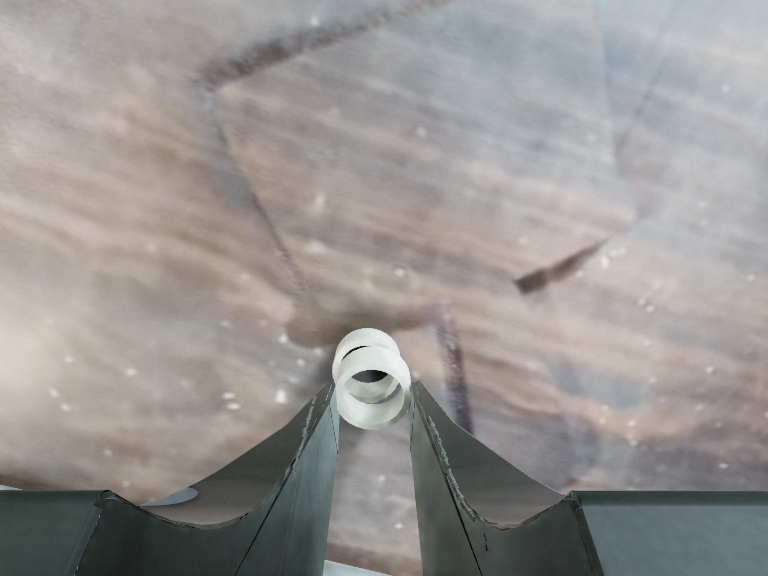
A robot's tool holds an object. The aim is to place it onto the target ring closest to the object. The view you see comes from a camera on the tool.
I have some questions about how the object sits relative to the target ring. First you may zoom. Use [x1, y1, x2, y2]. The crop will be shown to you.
[300, 270, 470, 440]
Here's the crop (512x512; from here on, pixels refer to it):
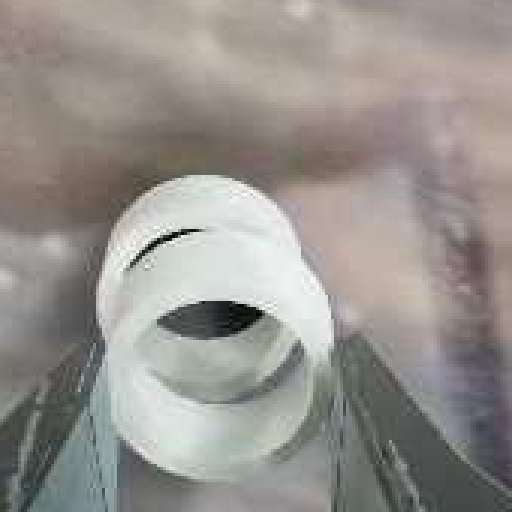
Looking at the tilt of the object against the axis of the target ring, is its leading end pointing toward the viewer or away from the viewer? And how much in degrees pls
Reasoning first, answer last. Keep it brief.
Leading end at (220, 327)
10 mm back along its center line: (218, 386)
If it were straight, that would be at (217, 375)
The difference has a component of 11.3 px away from the viewer
At about 10.25 px/mm, that's 11.3 / 10.25 = 1.1 mm
Its rear end leans asin(1.1 / 10) = 6° that way, so its leading end points toward the viewer
So: Toward, 6 degrees
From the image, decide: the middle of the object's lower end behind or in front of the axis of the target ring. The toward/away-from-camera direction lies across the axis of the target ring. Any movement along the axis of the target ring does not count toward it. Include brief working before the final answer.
Leading end at (220, 327), target ring at (200, 307)
Gap along the axis ≈ 9.6 mm
Pushed straight on, it lands at (223, 287)
Its miss has a component of 21.4 px toward the viewer
Scale that way ≈ 9.15 px/mm
Offset = 21.4 / 9.15 = 2.3 mm
So: In front
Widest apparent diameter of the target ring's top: 209 px
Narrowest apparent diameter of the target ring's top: 192 px
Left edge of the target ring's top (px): (95, 298)
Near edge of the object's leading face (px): (229, 228)
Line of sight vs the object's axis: 31 degrees
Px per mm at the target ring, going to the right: 9.8
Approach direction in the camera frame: [0.01, -0.25, 0.97]
